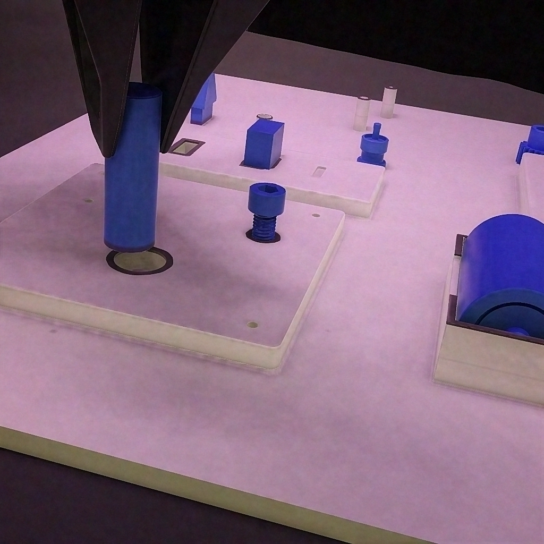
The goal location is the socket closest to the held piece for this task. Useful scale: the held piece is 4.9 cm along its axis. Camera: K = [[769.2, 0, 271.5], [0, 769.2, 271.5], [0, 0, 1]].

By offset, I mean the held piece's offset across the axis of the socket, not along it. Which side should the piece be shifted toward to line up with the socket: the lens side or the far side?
the far side
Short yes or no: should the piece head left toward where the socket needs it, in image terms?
No
